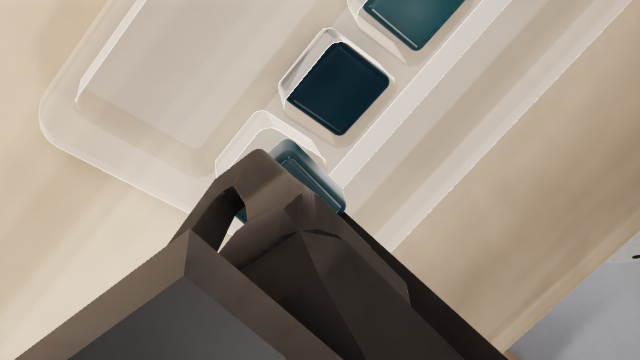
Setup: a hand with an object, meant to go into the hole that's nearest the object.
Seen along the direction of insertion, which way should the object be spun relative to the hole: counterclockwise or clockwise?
It should be spun counterclockwise.
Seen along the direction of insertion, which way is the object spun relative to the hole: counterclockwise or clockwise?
It's spun clockwise.
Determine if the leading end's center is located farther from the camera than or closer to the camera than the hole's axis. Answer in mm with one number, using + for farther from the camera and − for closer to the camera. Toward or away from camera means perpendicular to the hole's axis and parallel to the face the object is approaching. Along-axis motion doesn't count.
-6.9
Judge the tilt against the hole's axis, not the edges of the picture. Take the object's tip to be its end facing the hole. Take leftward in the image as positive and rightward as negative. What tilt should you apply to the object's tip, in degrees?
8°
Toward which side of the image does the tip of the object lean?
Right
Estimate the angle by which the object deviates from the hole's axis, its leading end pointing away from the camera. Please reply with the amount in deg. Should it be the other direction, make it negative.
9
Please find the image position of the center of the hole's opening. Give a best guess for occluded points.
(272, 177)
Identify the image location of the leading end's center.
(285, 188)
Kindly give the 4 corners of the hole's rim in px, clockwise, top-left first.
(266, 123), (332, 164), (278, 226), (211, 191)
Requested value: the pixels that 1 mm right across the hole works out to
3.9
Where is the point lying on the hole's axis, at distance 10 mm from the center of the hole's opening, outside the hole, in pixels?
(280, 199)
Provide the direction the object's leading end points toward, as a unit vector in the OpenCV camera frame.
[-0.07, -0.45, 0.89]
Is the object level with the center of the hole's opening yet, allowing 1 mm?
No
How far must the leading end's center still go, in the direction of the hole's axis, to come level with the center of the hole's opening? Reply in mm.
16.2 mm
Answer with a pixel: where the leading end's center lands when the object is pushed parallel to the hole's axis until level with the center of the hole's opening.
(272, 153)
